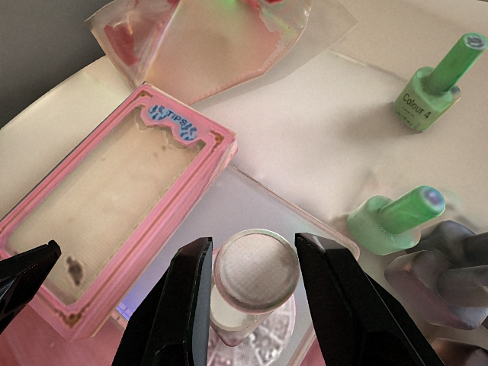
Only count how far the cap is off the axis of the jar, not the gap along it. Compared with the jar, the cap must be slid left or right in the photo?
Left
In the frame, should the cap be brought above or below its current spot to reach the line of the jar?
Below
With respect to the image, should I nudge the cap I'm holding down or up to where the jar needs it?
down
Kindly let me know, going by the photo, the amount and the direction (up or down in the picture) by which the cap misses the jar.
Up, 9.9 mm
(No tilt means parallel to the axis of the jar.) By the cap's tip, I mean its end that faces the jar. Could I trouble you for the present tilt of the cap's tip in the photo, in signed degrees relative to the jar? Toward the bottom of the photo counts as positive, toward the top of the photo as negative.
+11°
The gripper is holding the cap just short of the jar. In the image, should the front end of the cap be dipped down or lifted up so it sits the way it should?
up
